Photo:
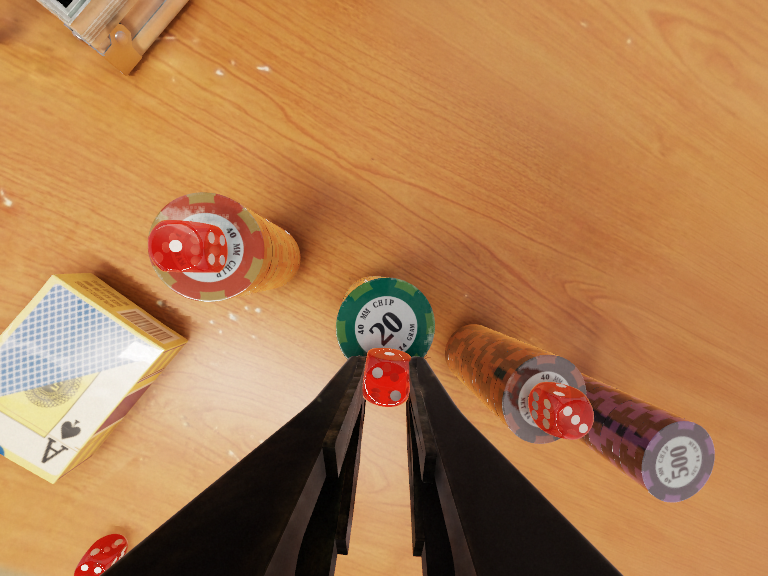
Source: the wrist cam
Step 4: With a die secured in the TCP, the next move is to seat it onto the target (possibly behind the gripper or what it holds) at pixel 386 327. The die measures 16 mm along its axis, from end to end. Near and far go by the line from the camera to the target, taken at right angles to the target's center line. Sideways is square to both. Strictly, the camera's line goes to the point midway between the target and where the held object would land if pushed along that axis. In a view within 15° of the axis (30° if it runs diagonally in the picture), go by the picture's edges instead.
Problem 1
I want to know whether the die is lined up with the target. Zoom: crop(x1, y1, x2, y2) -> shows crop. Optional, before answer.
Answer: crop(260, 220, 530, 490)
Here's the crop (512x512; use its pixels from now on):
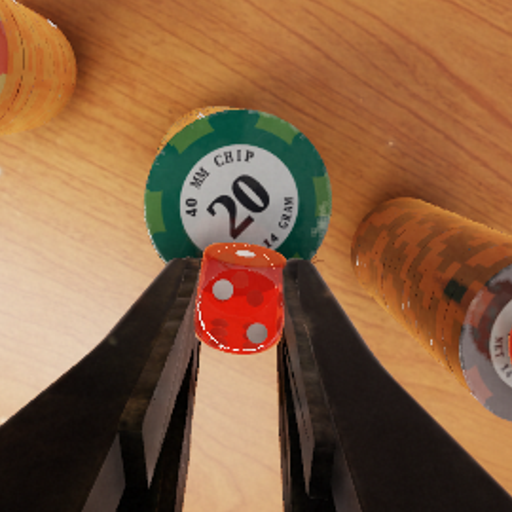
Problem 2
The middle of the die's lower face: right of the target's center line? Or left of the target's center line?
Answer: left
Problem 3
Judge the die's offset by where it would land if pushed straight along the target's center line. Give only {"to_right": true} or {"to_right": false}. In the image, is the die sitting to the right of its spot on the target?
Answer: {"to_right": false}
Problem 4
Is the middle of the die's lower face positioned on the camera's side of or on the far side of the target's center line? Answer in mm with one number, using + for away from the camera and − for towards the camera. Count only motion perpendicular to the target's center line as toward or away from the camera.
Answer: +14
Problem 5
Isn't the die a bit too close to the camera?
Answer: No
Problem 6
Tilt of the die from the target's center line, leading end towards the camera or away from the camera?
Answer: away
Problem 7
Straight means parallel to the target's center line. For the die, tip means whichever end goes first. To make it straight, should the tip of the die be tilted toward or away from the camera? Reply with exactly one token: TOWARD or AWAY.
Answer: TOWARD
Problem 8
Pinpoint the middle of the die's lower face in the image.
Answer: [240, 279]
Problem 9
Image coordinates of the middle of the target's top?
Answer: [239, 204]
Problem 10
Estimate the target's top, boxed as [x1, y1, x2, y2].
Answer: [144, 109, 331, 296]
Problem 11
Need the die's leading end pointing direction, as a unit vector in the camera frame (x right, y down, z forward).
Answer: [0.02, -0.04, 1.00]
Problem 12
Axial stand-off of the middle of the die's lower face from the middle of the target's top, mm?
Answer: Hard to tell from nearly end-on: probably 0 to 6 mm. A look from the side would help.
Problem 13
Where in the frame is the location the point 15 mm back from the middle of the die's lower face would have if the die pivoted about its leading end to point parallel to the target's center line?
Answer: [251, 310]
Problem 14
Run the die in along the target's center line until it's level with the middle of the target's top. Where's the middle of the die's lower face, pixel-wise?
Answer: [239, 275]
